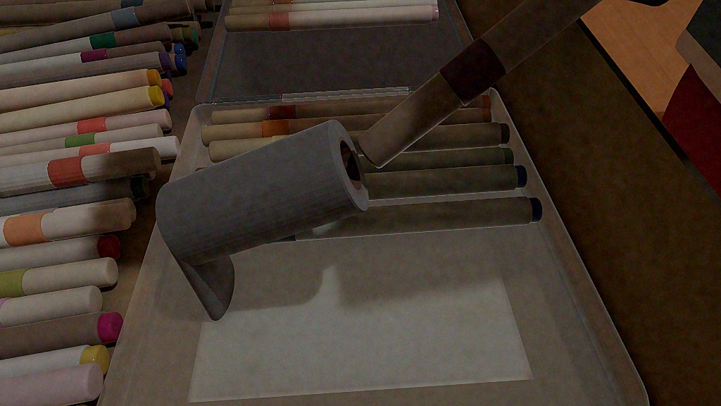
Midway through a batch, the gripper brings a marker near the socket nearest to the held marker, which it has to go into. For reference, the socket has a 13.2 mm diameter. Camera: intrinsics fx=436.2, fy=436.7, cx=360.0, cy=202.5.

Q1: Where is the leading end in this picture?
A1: (367, 154)
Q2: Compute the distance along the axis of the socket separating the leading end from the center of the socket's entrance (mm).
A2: 4.0 mm
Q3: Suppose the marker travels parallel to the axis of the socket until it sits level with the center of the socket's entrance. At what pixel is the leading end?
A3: (353, 159)
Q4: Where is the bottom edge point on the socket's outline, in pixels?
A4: (359, 190)
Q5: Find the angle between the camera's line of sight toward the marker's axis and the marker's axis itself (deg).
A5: 78.0 deg
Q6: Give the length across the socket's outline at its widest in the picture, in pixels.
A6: 53 px
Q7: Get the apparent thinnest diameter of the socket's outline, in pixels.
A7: 12 px
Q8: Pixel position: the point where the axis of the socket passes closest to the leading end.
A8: (365, 160)
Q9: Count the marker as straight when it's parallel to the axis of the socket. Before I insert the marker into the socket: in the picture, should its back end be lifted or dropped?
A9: Dropped
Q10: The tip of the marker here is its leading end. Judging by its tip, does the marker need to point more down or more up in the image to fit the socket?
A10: up
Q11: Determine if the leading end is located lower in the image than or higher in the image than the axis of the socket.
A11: higher
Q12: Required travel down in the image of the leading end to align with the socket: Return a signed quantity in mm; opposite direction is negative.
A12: +1.2
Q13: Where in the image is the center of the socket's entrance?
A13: (351, 165)
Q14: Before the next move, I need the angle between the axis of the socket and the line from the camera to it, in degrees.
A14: 76.5 deg
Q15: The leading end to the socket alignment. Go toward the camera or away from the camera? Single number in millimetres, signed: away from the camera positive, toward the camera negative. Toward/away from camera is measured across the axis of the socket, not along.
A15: -4.5
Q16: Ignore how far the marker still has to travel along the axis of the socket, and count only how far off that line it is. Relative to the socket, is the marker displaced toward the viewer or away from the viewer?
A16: Away from the viewer
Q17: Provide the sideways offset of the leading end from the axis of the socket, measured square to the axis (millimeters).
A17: 4.6 mm
